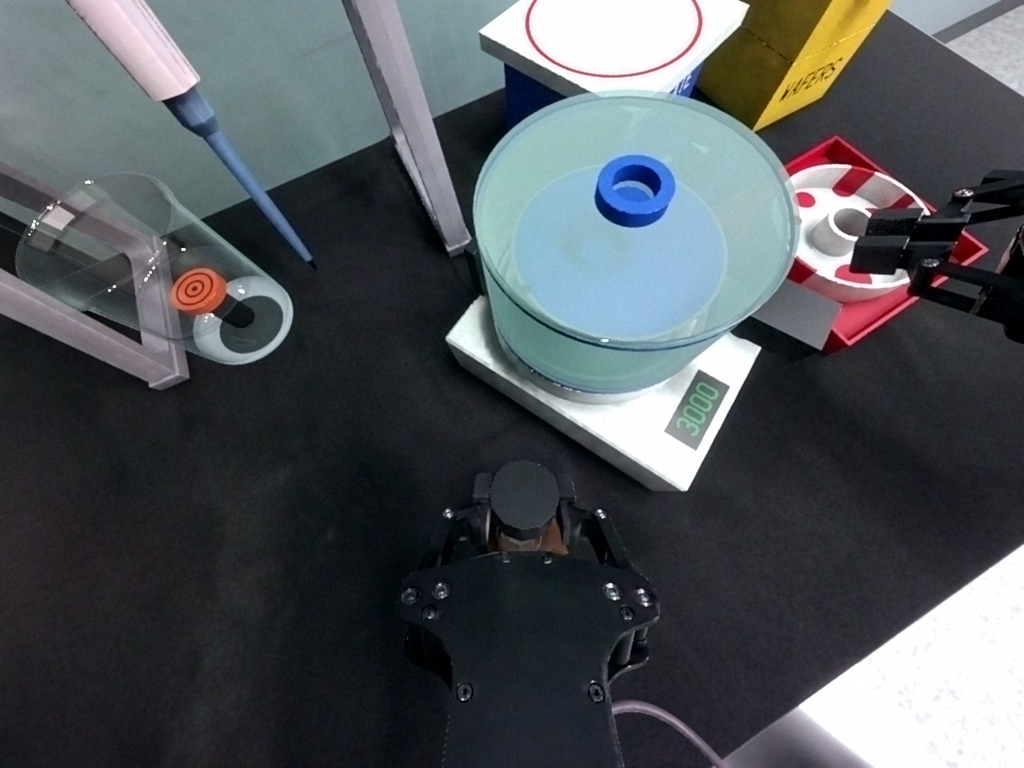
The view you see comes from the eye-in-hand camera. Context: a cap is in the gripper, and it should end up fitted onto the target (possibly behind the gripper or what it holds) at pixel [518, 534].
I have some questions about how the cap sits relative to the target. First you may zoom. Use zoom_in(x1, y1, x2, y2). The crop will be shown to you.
zoom_in(440, 430, 590, 580)
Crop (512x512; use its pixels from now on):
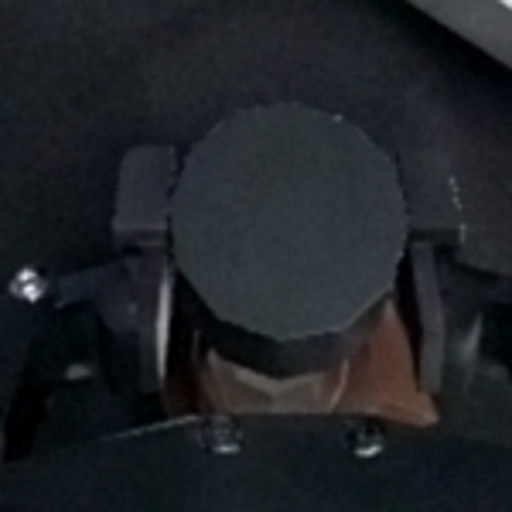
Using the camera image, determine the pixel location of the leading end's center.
(284, 263)
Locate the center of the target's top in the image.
(269, 357)
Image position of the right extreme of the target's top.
(344, 357)
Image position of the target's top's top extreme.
(268, 277)
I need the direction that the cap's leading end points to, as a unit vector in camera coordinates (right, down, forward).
[0.00, 0.61, 0.79]
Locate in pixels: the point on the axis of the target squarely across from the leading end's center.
(266, 366)
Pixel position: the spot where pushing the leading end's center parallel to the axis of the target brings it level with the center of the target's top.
(285, 260)
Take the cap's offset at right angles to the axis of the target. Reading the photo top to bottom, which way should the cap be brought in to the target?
Toward the bottom
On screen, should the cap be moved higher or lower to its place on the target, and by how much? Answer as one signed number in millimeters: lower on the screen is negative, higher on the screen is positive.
-15.1 mm
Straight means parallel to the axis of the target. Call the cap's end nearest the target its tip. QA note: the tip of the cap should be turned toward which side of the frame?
Right
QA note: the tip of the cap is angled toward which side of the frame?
Left
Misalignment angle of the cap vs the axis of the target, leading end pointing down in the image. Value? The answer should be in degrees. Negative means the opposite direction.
20
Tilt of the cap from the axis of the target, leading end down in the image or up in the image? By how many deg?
20° down
